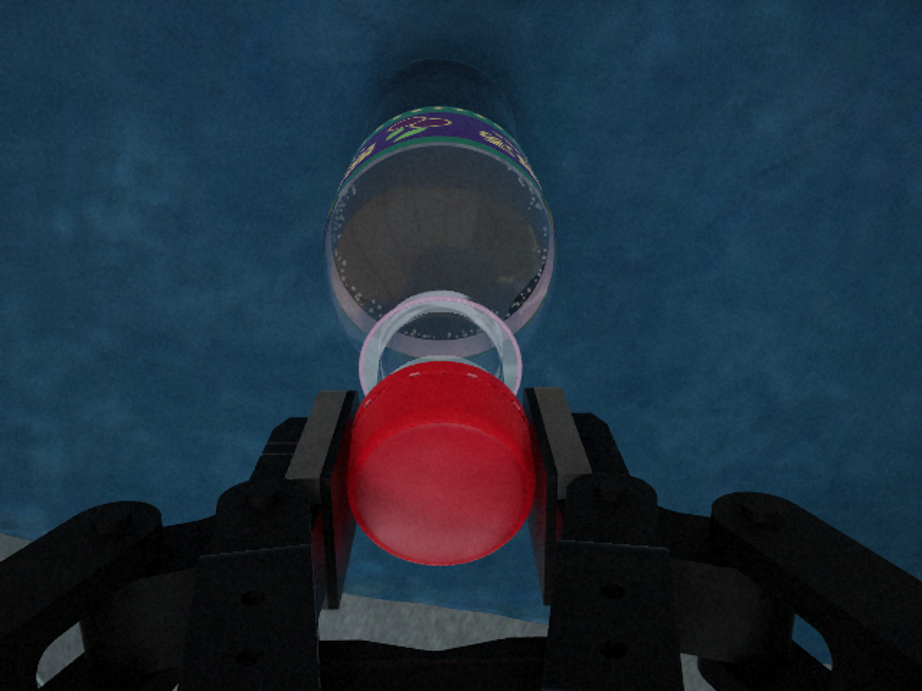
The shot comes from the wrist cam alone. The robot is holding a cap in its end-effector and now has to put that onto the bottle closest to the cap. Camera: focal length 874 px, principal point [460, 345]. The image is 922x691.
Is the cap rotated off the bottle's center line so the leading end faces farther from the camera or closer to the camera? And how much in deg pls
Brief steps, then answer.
If it were straight, the cap would be seen about 33° from end-on
It's seen about 32° from end-on
Its tail end leans 33 - 32 = 1° closer to the camera, so its leading end points farther from the camera
So: farther, 1 degree
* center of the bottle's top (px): [440, 413]
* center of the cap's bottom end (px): [440, 438]
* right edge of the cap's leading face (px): [528, 438]
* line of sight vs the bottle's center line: 31 degrees
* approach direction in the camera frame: [-0.02, -0.45, 0.89]
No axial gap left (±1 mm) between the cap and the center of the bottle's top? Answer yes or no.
no
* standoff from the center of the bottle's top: 11.3 mm
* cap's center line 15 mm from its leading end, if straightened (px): [440, 490]
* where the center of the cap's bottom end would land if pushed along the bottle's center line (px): [440, 405]
